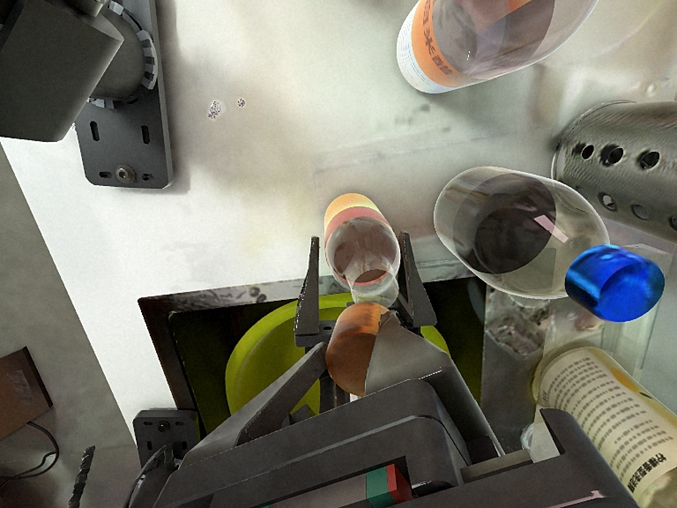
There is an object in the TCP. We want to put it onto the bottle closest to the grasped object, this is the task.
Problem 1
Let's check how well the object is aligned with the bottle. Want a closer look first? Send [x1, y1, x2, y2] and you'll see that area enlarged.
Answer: [260, 220, 430, 390]
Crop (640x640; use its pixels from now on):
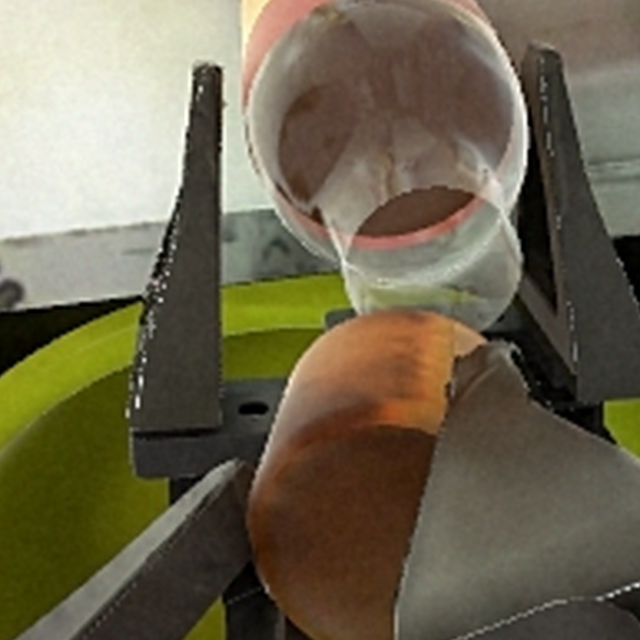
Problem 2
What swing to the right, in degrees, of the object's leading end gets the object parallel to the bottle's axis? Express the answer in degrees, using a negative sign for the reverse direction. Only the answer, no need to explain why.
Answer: -9
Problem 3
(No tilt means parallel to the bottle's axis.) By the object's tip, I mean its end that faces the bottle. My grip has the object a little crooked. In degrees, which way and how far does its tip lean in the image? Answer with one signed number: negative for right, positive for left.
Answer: -9°
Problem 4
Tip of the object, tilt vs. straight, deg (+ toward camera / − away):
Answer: -10°
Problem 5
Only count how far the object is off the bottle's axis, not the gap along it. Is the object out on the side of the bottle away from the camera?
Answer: Yes
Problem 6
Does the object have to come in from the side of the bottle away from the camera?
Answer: Yes
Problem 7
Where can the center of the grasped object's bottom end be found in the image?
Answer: (404, 425)
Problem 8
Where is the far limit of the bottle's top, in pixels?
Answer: (454, 344)
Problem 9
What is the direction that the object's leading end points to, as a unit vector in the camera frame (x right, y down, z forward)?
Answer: [0.14, -0.23, 0.96]
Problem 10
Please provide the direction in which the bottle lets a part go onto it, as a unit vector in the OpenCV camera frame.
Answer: [-0.05, -0.35, 0.94]
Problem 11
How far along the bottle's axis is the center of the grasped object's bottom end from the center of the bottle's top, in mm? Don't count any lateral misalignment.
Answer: 25.2 mm
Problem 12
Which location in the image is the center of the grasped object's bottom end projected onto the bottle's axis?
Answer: (464, 359)
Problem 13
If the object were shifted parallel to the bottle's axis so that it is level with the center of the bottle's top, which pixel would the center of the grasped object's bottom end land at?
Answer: (381, 328)
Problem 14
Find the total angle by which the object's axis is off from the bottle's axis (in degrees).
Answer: 13 degrees
